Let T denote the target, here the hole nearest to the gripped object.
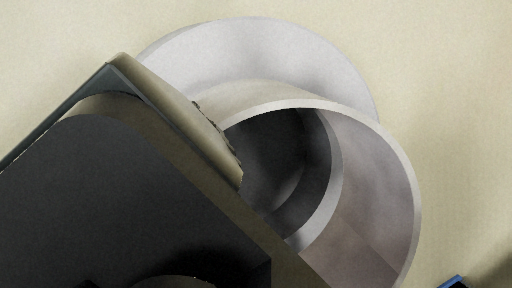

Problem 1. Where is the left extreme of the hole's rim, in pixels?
(166, 181)

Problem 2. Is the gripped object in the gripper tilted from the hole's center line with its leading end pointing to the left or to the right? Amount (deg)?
4 degrees right

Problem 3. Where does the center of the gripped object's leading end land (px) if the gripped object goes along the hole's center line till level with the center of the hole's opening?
(230, 160)

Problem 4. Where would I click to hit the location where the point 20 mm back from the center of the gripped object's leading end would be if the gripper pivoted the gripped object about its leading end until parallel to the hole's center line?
(269, 203)

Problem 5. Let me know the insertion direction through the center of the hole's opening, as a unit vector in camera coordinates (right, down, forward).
[-0.31, -0.24, 0.92]

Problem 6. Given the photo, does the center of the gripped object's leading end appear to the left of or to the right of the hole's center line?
Left

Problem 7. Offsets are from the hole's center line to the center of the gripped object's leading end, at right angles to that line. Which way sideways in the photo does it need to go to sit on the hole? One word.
right

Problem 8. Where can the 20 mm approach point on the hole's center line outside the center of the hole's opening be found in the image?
(268, 186)

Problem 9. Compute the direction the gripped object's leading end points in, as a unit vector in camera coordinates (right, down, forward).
[-0.24, -0.25, 0.94]

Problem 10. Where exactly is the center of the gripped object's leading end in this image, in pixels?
(252, 183)

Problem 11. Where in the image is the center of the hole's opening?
(254, 172)

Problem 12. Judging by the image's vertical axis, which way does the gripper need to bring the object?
Down

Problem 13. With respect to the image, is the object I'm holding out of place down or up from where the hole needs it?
up

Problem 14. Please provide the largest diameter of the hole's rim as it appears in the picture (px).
174

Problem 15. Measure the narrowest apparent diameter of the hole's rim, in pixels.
156

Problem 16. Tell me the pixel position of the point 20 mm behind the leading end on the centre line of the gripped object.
(265, 204)

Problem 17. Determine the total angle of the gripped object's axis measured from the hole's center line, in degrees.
4
